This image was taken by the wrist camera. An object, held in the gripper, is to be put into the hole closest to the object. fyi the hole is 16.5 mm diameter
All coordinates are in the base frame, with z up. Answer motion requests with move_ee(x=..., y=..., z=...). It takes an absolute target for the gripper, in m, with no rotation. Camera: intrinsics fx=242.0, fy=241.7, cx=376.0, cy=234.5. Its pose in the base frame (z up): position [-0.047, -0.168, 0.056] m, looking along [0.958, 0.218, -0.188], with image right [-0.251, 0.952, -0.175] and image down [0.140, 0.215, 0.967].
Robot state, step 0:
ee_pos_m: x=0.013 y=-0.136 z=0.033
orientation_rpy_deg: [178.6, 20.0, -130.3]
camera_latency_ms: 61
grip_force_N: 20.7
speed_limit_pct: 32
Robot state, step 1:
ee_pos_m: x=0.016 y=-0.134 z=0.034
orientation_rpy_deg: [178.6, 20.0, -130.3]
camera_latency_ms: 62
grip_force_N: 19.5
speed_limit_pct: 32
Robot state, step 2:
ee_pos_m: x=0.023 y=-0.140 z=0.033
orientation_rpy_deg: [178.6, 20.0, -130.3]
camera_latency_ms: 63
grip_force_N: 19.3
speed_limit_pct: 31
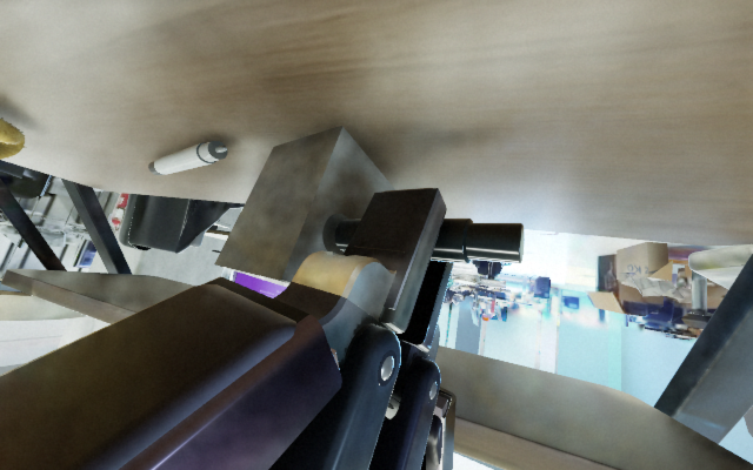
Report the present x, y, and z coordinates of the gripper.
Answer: x=0.023 y=-0.140 z=0.033
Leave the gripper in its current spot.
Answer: move_ee(x=0.023, y=-0.140, z=0.033)
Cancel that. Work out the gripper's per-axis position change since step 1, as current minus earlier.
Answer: x=0.007 y=-0.006 z=-0.001
